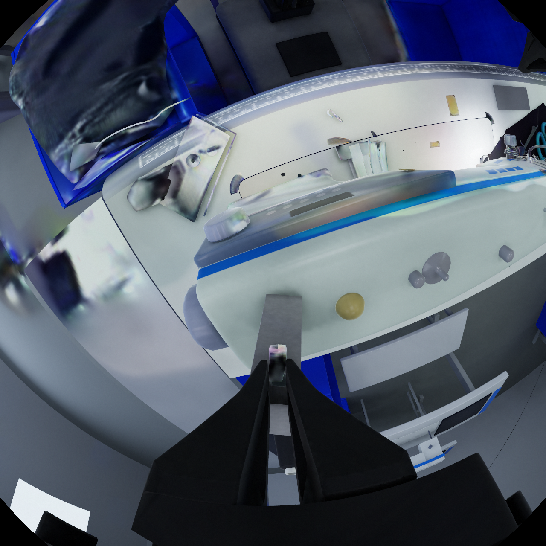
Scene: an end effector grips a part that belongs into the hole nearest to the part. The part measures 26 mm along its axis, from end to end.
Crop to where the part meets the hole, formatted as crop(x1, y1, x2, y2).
crop(220, 310, 320, 410)
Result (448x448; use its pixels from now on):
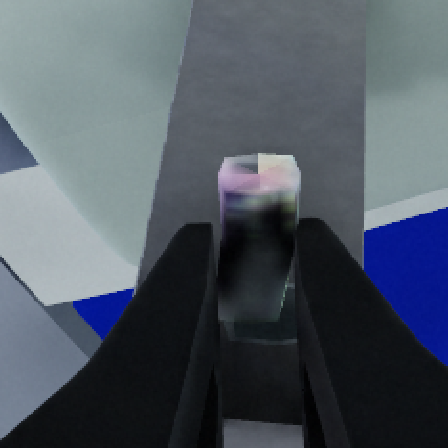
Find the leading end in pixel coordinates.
(248, 305)
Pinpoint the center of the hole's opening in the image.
(277, 313)
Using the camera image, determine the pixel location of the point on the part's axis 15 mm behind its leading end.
(254, 235)
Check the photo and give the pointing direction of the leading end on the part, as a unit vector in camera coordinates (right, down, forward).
[-0.03, 0.80, 0.60]
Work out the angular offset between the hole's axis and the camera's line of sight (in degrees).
34
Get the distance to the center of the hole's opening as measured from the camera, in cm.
12.6 cm
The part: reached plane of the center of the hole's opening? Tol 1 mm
yes
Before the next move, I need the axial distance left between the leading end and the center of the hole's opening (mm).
1
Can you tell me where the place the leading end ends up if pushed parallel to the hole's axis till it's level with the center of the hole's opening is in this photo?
(248, 310)
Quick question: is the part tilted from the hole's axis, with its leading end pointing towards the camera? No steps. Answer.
no
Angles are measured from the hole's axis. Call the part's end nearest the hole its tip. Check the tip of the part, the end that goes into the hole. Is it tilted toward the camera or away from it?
Away from it
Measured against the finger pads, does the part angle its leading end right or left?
left
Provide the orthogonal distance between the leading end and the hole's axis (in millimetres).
3
